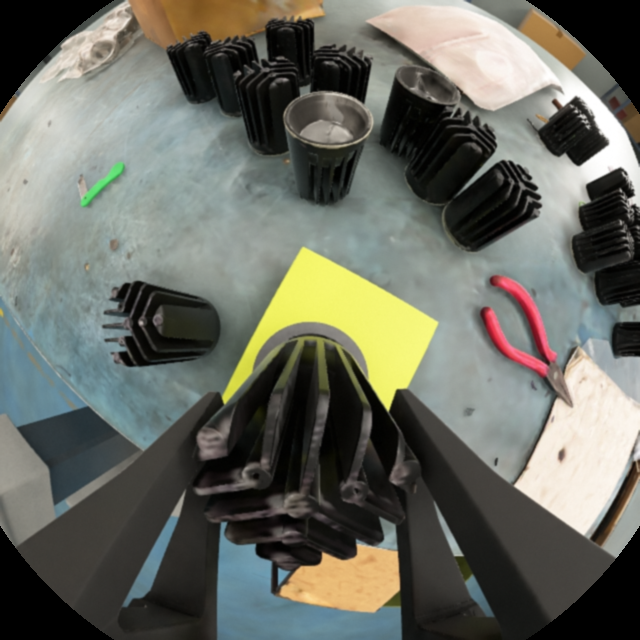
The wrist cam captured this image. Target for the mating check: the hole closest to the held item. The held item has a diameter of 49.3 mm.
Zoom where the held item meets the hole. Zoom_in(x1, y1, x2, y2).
zoom_in(190, 270, 490, 570)
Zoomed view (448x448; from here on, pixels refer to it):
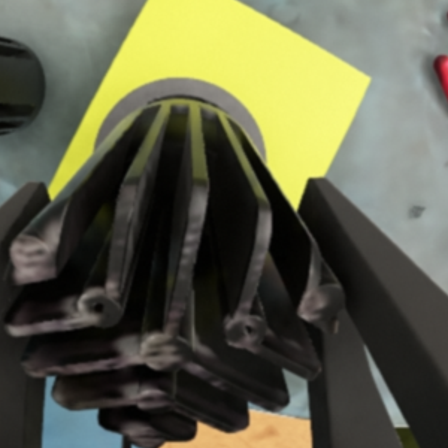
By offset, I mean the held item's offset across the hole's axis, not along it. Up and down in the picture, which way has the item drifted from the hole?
Down
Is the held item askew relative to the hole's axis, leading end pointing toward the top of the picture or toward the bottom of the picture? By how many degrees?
4 deg up
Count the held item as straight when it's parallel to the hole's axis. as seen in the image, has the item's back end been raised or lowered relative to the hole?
it's been lowered.
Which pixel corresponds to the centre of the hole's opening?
(179, 165)
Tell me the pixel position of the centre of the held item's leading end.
(178, 181)
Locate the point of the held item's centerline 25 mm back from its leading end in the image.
(176, 211)
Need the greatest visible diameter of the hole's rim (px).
141
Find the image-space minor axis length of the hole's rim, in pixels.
137
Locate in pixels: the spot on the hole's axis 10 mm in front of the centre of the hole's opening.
(179, 170)
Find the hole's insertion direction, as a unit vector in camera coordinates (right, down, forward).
[-0.03, 0.06, 1.00]
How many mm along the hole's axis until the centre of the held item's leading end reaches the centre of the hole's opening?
Unclear from nearly end-on: about 17 to 32 mm. A side view would settle it.
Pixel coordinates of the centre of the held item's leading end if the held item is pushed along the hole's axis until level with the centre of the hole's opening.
(179, 168)
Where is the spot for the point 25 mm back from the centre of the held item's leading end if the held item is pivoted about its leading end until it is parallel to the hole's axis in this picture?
(178, 204)
